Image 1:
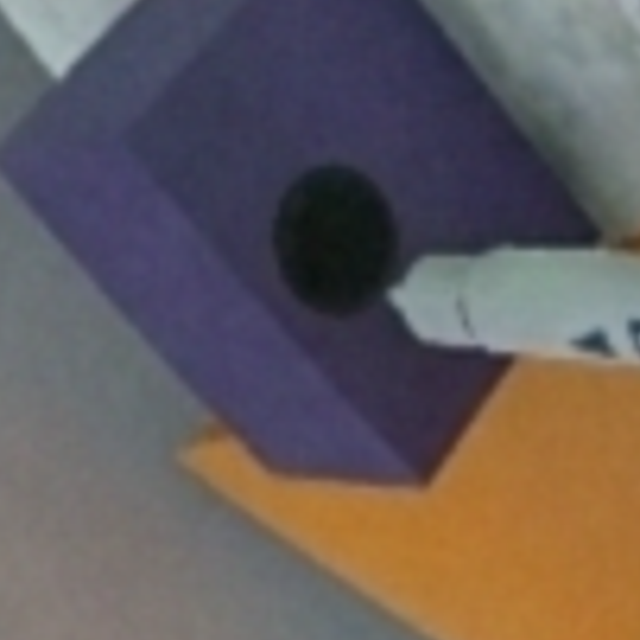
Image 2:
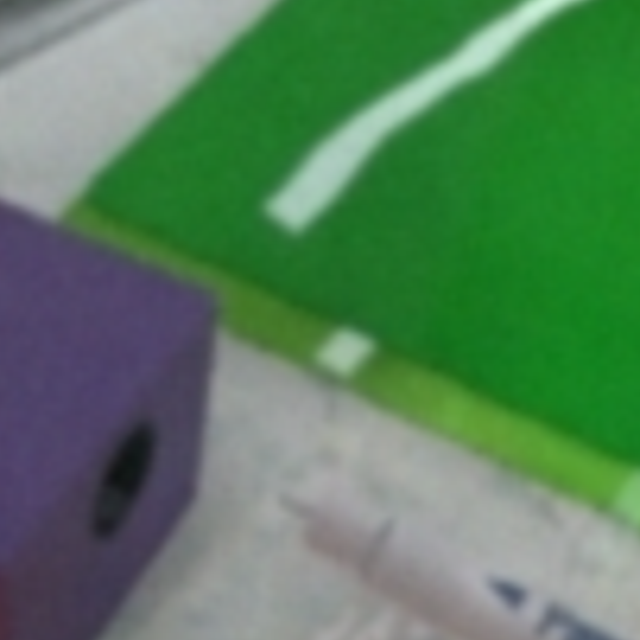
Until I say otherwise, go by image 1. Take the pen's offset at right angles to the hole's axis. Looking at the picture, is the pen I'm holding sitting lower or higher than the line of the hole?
lower
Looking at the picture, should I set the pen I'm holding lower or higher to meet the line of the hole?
higher
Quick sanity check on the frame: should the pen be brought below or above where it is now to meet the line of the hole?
Above
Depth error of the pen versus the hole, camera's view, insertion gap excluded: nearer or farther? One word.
nearer
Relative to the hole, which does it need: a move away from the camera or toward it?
away
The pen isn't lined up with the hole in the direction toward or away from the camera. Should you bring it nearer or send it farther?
Farther
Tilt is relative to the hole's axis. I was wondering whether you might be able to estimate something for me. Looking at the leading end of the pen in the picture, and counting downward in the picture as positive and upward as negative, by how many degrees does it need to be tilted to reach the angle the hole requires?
+4°
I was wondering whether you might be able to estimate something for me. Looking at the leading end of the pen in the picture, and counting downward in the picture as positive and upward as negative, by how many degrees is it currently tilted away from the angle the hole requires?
-4°
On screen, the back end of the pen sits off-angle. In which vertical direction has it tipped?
Down
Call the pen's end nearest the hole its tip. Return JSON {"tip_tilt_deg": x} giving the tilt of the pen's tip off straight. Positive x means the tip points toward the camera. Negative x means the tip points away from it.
{"tip_tilt_deg": 6}
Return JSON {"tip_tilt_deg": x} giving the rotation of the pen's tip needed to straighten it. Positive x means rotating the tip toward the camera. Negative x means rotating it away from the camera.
{"tip_tilt_deg": -6}
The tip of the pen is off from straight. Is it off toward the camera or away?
toward
